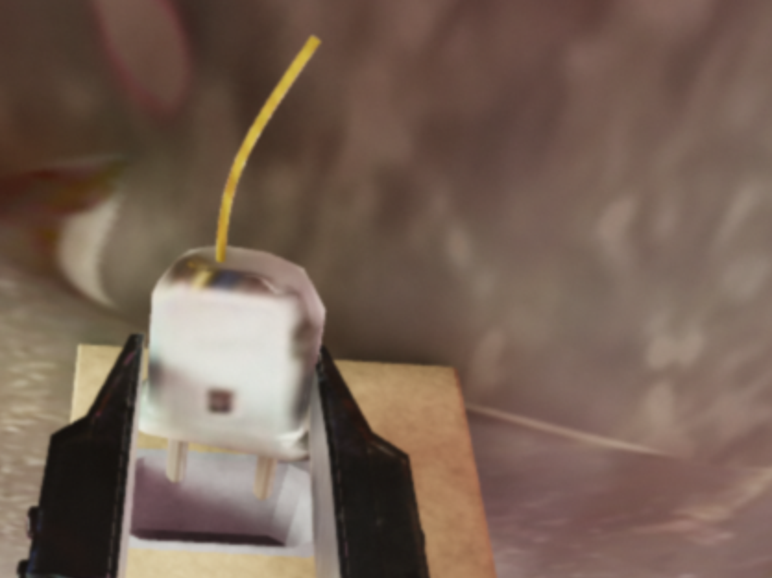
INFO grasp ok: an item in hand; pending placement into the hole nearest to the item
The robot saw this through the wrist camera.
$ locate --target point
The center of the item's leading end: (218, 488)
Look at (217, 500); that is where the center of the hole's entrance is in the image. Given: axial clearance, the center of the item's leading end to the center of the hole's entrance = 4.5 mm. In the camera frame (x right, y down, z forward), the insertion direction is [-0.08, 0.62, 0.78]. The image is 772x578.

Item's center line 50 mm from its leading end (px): (241, 274)
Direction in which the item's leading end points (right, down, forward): [-0.06, 0.81, 0.58]
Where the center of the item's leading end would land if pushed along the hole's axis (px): (216, 499)
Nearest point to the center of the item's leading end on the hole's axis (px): (219, 489)
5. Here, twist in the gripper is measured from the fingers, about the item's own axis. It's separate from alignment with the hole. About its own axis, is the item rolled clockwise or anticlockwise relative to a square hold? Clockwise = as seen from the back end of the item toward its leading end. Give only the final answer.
Clockwise
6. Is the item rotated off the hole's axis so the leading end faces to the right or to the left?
Right
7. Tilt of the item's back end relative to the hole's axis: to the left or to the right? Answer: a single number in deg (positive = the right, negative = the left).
-4
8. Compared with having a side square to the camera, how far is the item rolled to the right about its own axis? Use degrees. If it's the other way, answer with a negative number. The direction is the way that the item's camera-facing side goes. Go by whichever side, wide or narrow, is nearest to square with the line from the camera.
-7
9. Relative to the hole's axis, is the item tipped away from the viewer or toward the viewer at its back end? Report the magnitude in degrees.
Away, 15°
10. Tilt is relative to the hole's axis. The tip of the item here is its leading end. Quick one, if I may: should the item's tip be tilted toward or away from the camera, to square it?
Away
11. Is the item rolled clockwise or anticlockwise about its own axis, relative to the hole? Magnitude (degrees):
Clockwise, 13°
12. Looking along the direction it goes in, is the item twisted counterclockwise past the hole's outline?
No.
